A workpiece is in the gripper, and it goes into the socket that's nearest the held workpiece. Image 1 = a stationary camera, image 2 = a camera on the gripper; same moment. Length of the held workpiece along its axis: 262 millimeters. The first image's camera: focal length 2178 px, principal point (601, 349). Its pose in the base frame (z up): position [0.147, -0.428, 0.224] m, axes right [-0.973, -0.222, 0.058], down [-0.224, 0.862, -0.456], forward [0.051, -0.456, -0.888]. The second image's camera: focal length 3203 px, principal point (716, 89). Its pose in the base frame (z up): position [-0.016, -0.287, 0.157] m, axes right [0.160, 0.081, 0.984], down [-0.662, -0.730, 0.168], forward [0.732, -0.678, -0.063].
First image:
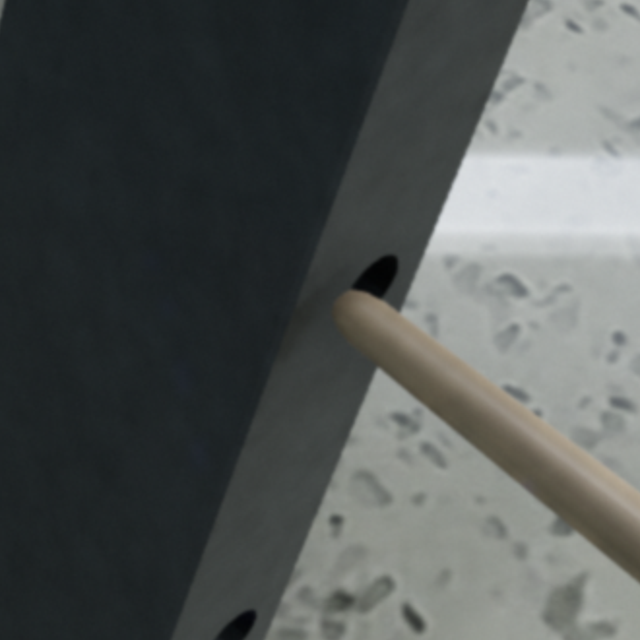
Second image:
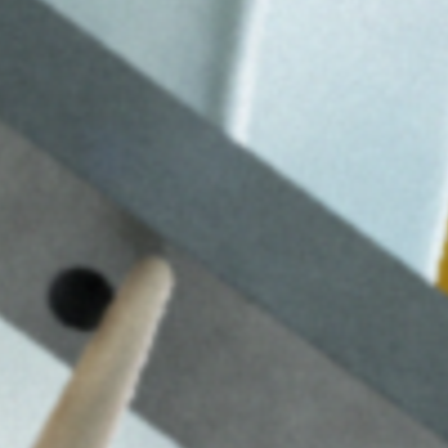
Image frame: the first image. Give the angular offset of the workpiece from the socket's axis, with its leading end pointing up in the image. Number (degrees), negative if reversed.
-1
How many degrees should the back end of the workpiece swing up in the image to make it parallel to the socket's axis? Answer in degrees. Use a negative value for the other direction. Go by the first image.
-1
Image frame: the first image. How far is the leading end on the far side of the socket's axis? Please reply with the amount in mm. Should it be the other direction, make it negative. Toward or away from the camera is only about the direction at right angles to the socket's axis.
-7.9
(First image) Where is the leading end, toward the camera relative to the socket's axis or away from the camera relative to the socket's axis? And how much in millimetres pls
Toward, 7.9 mm
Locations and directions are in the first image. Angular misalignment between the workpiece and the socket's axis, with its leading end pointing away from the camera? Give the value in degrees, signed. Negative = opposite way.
8
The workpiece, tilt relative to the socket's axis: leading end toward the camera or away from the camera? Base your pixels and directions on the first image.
Away
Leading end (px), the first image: (340, 301)
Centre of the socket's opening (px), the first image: (369, 288)
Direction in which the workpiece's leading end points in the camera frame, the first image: [-0.74, -0.55, 0.39]
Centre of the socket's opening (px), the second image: (81, 299)
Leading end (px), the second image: (154, 270)
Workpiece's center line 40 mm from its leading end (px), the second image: (83, 424)
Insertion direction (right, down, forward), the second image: [0.10, -0.24, 0.96]
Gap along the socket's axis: 2.0 mm
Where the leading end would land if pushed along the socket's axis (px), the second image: (160, 263)
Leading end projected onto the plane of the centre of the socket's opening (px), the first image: (319, 284)
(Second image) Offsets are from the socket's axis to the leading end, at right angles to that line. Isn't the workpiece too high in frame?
Yes
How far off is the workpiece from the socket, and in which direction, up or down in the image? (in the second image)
3.5 mm up
